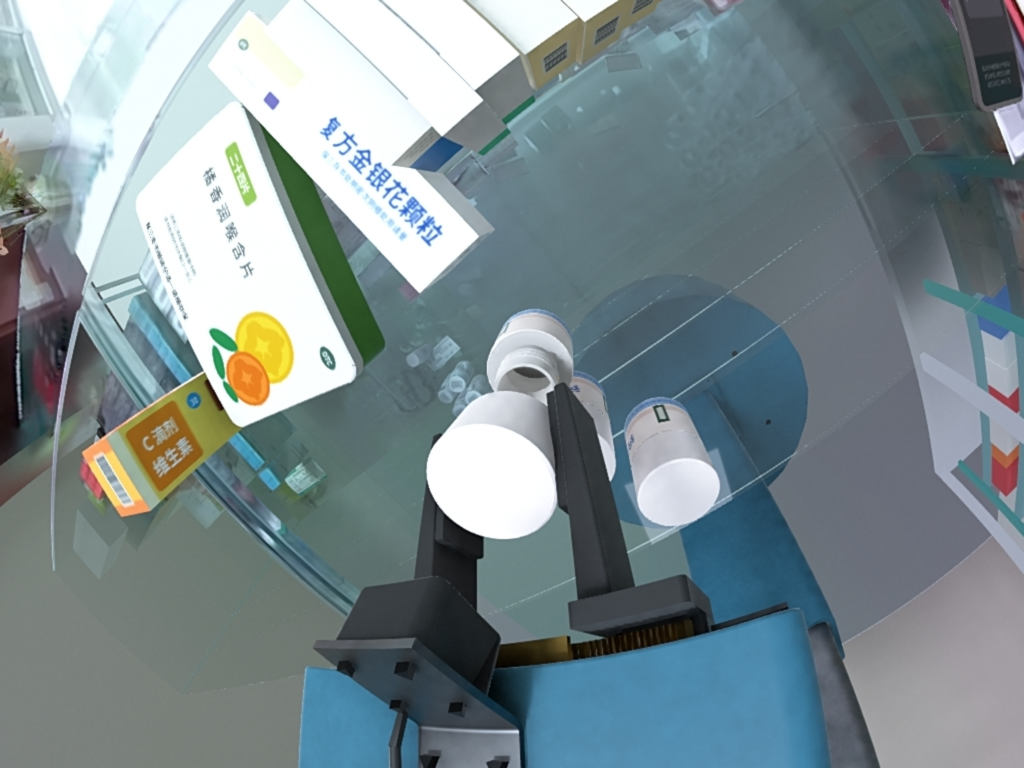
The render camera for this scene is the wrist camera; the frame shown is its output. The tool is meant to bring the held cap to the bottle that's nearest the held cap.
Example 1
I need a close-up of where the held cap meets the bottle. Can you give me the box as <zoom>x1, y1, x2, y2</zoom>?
<zoom>410, 310, 640, 540</zoom>
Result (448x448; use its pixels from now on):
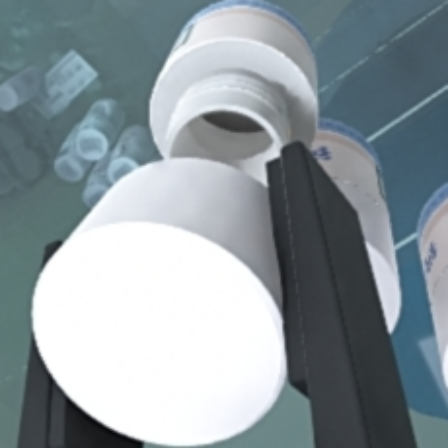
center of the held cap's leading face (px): [197, 264]
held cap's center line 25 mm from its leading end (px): [157, 340]
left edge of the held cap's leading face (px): [90, 231]
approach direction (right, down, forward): [0.12, -0.40, 0.91]
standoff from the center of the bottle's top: 37.6 mm
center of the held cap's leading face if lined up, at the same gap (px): [204, 251]
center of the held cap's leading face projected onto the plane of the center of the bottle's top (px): [218, 172]

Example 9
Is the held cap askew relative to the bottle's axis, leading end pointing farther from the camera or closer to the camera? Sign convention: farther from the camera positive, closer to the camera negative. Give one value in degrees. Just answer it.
2

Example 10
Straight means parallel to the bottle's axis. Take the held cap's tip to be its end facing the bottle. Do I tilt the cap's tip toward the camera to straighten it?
Yes.

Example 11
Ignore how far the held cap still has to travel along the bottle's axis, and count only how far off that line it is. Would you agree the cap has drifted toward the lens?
No

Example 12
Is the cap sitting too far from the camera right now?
Yes

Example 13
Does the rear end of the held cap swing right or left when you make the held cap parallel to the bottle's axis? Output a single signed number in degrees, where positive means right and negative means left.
8

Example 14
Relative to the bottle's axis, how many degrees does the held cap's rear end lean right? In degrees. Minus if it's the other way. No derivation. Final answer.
-8
